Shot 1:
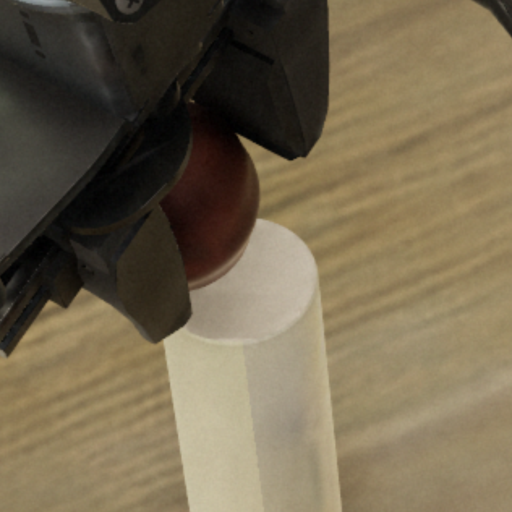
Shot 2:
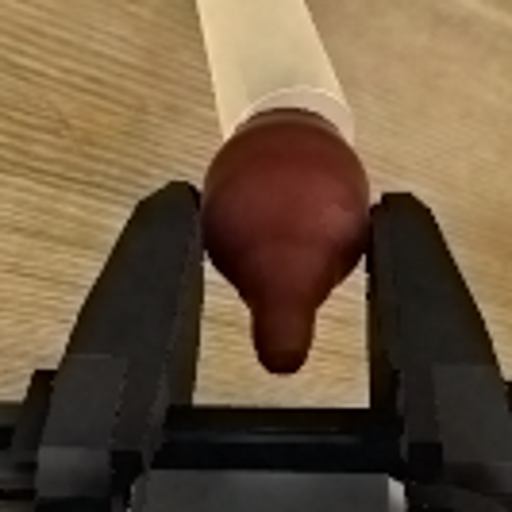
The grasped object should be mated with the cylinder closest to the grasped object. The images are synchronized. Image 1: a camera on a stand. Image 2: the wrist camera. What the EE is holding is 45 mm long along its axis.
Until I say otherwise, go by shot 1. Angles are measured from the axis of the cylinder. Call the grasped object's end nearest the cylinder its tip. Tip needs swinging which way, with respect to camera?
Toward the camera.

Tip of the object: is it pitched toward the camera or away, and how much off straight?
Away, 9°

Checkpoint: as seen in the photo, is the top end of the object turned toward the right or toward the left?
left

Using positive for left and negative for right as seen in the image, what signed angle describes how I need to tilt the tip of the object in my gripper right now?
9°

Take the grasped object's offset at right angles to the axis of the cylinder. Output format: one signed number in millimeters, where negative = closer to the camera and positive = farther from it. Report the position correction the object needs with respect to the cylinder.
-2.3

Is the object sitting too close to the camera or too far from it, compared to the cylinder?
Too far

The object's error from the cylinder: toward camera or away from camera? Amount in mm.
Away from camera, 2.3 mm.

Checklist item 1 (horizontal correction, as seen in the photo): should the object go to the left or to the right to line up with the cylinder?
Right
